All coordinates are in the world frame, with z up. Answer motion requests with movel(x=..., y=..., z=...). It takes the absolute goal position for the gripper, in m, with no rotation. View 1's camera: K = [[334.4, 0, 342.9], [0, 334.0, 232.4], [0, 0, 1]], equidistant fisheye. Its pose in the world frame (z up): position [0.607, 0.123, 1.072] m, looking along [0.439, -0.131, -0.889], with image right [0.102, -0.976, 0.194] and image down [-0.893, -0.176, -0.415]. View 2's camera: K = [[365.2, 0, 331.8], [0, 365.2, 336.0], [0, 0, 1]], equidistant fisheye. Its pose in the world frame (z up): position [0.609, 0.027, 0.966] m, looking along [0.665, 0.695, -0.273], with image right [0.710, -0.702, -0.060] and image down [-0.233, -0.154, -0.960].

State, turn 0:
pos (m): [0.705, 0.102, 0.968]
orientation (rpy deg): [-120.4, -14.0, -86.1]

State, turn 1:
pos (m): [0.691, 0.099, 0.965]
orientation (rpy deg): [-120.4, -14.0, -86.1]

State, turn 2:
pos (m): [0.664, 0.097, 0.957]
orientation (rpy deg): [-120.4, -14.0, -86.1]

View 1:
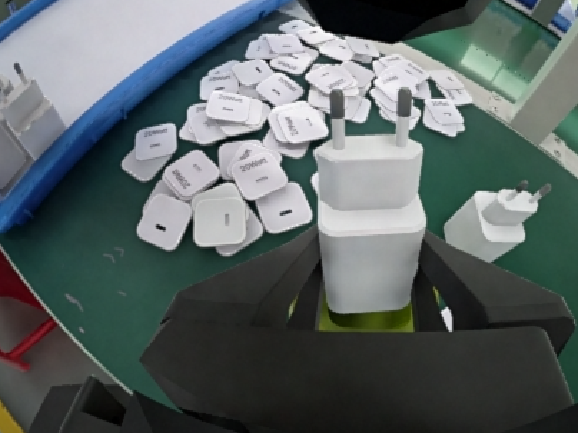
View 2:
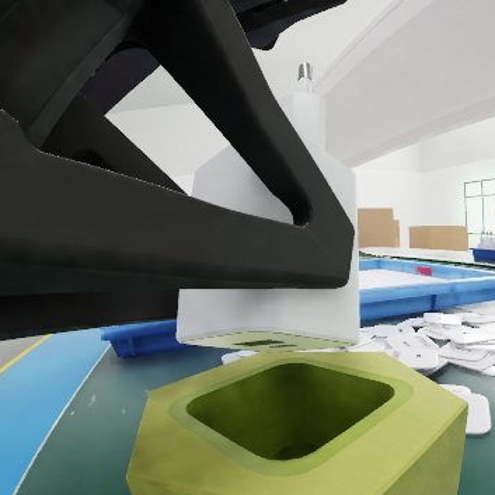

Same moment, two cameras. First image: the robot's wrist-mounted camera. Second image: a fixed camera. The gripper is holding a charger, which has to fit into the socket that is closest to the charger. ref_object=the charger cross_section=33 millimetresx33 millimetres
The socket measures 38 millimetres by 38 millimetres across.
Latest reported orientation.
[-120.4, -14.0, -86.1]
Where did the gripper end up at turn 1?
[0.691, 0.099, 0.965]
